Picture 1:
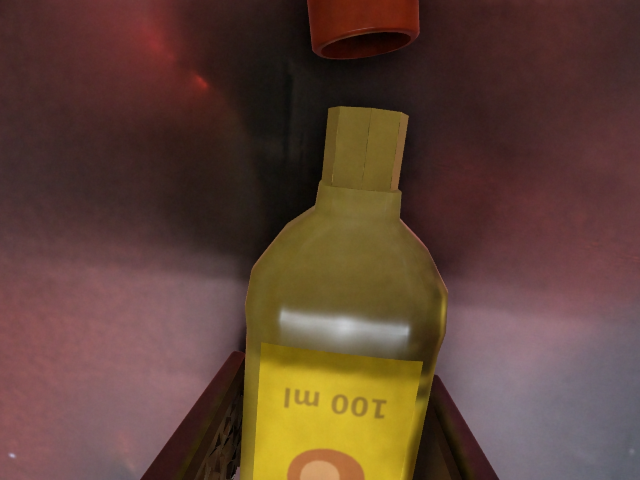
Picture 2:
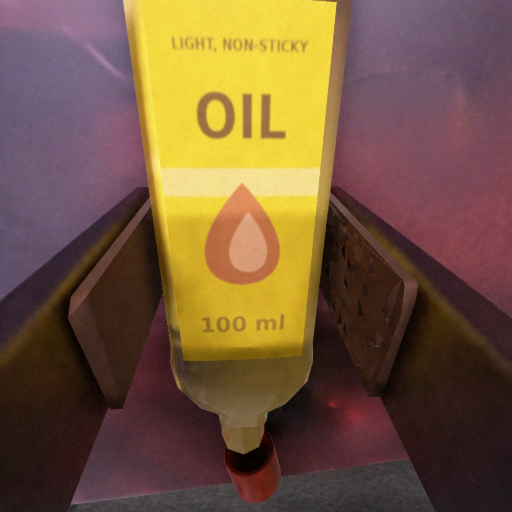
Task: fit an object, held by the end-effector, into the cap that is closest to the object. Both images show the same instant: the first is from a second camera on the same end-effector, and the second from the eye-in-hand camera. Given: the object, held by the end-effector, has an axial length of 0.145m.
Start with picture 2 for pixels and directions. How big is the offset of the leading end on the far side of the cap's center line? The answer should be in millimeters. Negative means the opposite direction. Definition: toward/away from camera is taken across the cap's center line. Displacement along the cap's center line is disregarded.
-1.6
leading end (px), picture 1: (368, 111)
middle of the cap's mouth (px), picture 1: (365, 46)
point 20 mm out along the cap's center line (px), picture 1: (372, 152)
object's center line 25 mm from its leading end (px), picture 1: (353, 233)
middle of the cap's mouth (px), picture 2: (248, 448)
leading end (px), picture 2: (243, 432)
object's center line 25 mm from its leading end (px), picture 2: (242, 384)
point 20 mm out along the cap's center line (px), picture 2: (237, 415)
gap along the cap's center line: 12.1 mm
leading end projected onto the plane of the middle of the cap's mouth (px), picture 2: (249, 452)
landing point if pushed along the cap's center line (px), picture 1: (363, 44)
